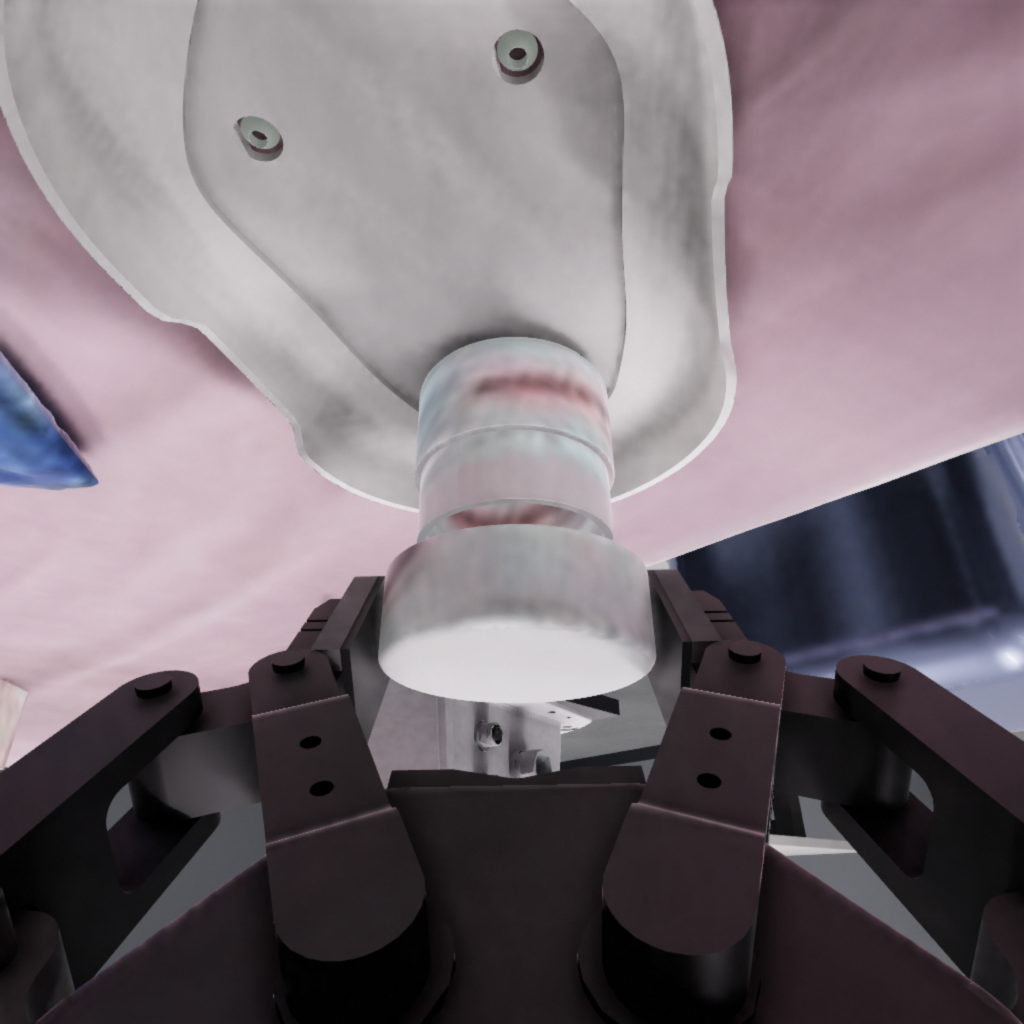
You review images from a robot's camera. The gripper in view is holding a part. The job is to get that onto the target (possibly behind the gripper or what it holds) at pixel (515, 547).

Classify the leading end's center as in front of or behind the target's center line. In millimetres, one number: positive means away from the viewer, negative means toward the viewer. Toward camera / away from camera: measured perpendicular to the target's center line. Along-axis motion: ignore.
-7
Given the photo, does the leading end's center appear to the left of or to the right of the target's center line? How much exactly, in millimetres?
0 mm
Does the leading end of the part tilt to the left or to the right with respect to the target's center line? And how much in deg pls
0 deg
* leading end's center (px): (516, 583)
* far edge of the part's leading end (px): (517, 627)
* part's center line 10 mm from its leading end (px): (516, 628)
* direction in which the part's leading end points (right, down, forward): [0.00, -0.88, 0.48]
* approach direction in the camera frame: [-0.01, -0.88, 0.48]
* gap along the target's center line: 12 mm
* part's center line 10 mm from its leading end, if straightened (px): (517, 628)
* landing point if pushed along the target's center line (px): (515, 533)
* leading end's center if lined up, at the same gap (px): (516, 596)
